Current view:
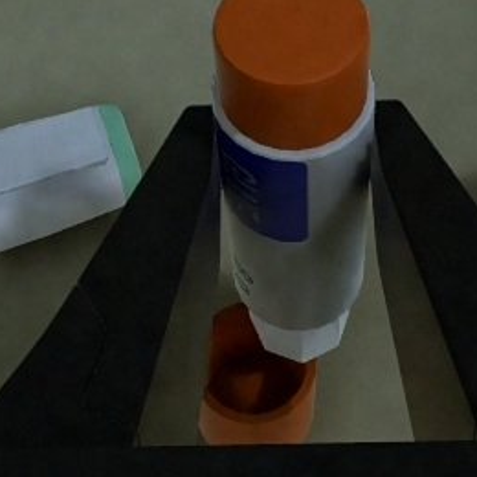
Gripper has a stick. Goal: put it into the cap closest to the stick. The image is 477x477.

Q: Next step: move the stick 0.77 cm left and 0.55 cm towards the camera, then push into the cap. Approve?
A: No. Tilt the stick's tail end 3° away from the camera, pivoting on its bottom. Then make that move, and guide it straight in.

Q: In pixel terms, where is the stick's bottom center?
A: (299, 312)

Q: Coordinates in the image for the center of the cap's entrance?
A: (253, 359)

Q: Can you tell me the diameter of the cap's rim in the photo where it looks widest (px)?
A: 109 px

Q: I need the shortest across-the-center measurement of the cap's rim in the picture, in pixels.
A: 105 px

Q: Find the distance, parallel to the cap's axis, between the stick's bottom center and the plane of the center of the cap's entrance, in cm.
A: 0.58 cm
